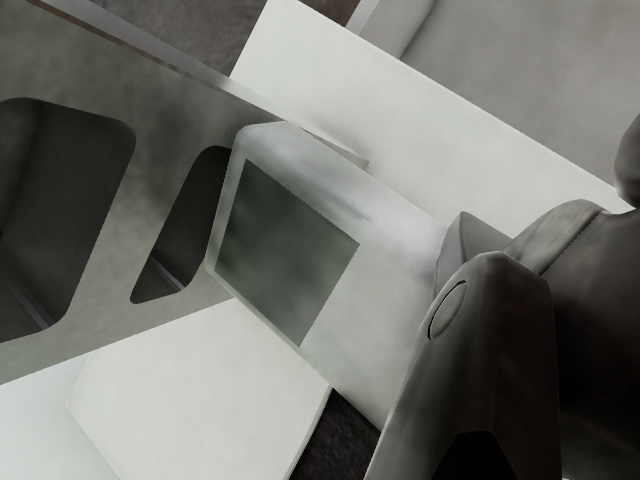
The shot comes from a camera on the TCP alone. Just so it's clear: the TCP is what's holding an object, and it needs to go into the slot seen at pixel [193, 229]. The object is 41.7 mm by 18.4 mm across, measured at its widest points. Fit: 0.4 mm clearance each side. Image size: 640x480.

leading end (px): (239, 195)
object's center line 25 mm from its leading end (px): (316, 257)
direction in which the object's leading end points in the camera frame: [-0.76, -0.59, 0.27]
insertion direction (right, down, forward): [-0.76, -0.59, 0.27]
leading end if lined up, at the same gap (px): (197, 233)
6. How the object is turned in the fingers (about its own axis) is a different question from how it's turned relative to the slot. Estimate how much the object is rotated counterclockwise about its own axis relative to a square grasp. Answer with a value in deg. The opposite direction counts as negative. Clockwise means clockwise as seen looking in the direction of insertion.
9
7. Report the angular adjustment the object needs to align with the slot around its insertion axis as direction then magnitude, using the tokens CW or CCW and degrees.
CW 19
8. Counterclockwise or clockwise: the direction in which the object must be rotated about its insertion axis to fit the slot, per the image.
clockwise
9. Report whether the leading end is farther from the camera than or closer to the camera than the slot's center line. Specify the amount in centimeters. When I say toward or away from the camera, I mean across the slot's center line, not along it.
0.26 cm farther
